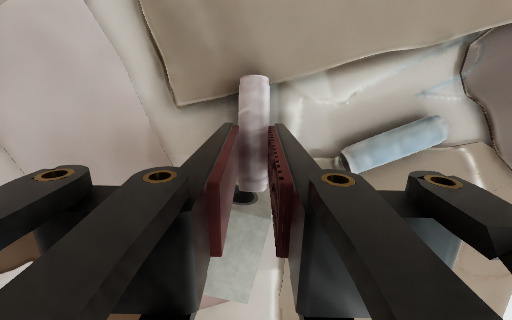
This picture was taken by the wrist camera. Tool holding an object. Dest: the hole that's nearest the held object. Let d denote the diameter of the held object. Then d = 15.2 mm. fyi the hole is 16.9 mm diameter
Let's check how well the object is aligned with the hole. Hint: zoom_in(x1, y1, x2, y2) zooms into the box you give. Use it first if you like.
zoom_in(160, 80, 340, 260)
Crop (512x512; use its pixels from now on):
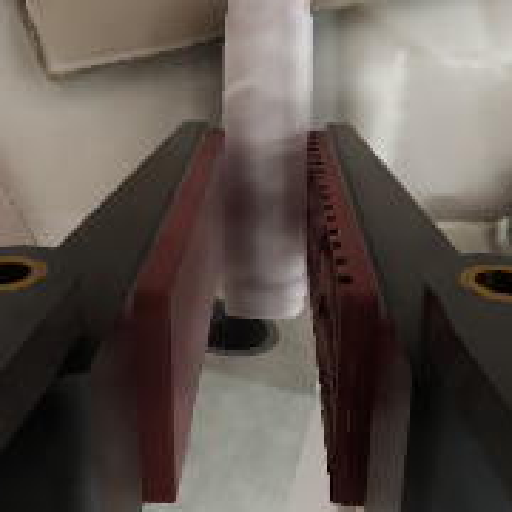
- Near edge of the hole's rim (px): (215, 347)
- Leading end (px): (263, 311)
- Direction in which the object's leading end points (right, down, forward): [-0.02, 1.00, 0.04]
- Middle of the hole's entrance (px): (222, 324)
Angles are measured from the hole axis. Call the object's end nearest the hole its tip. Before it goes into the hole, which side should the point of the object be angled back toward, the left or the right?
It should be angled back toward the left.
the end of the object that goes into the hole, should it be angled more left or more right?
left
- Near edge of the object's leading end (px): (260, 318)
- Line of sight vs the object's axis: 80.7°
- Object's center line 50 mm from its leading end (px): (268, 24)
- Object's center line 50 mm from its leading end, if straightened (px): (333, 23)
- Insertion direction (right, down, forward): [-0.22, 0.92, 0.34]
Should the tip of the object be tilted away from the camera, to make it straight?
Yes
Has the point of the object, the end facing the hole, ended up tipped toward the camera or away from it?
Toward the camera
